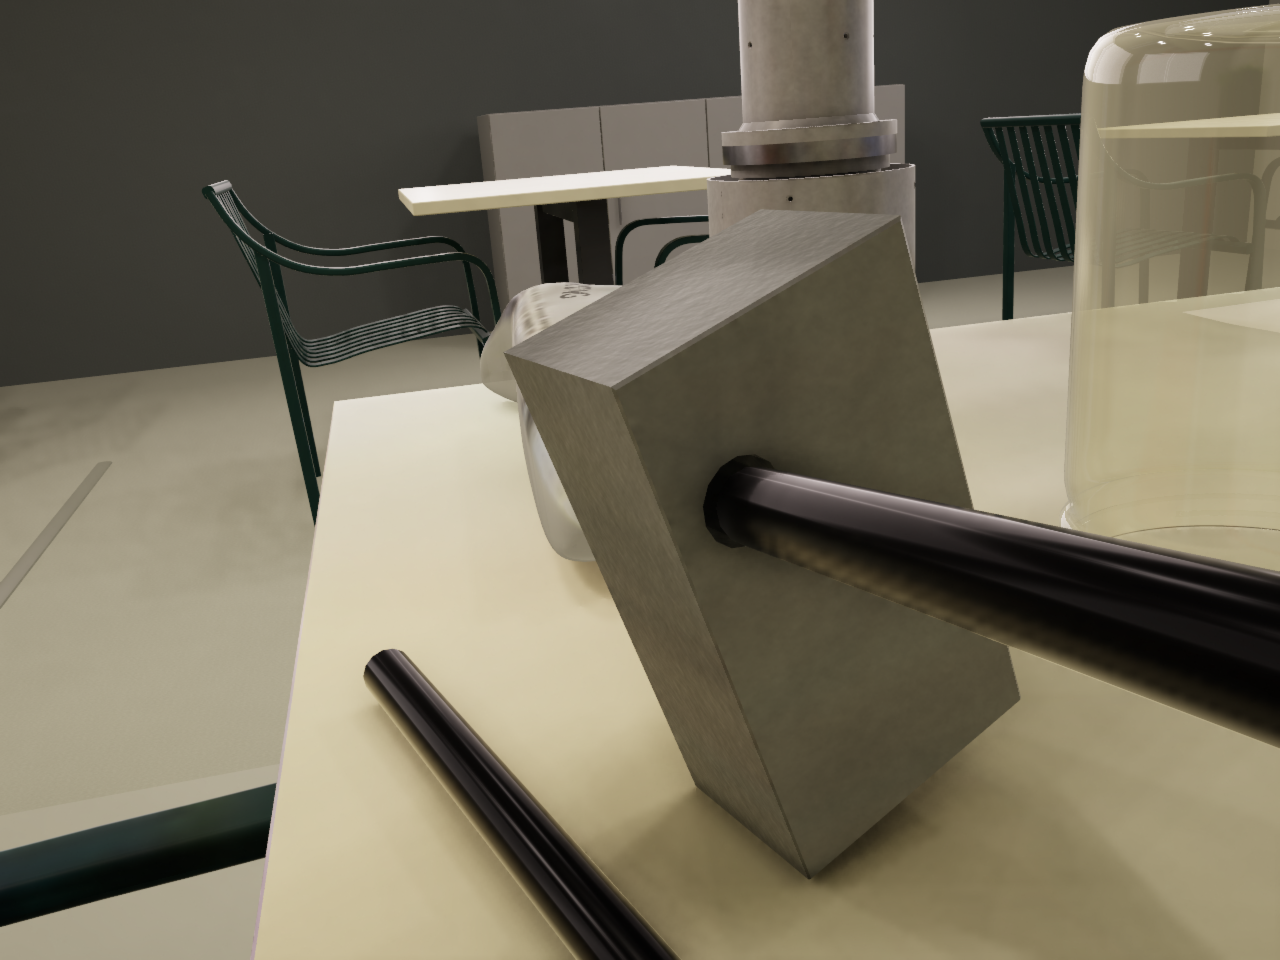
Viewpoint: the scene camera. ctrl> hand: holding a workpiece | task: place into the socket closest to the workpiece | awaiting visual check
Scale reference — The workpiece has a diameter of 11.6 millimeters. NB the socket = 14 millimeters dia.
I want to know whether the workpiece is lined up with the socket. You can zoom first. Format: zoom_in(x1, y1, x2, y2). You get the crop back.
zoom_in(510, 320, 950, 760)
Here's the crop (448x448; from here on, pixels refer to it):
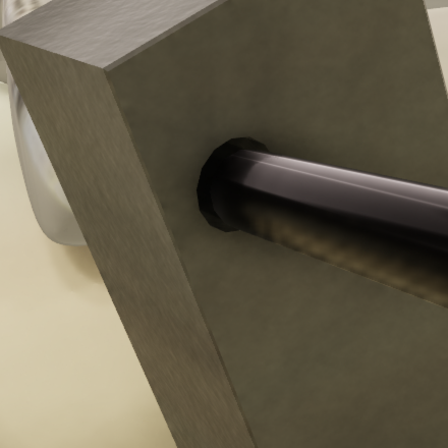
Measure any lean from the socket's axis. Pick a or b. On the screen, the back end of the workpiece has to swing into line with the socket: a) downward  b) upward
a
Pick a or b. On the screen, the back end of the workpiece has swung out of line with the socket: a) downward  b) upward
b
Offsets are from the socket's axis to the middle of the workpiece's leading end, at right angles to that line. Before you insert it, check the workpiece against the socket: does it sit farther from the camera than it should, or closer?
Farther
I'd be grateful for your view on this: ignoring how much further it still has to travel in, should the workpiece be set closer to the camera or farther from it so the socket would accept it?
closer
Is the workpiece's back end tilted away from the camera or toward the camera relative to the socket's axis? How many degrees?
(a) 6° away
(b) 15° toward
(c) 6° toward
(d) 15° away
b
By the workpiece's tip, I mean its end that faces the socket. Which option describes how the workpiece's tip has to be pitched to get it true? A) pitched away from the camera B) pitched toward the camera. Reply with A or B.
B
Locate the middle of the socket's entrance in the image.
[237, 184]
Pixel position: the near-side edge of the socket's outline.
[201, 169]
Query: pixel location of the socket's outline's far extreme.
[272, 199]
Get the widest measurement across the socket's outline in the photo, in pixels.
97 px
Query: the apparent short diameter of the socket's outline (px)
75 px
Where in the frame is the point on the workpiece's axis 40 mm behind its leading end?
[401, 234]
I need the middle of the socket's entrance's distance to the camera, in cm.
15.9 cm
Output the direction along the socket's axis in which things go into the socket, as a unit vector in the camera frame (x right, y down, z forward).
[-0.51, -0.23, 0.83]
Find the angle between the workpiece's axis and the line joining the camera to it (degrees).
25°
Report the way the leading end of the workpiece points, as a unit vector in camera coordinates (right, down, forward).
[-0.31, -0.10, 0.95]
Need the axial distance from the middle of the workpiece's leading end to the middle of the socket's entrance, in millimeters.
2 mm
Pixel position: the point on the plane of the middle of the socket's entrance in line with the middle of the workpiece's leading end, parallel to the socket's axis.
[241, 186]
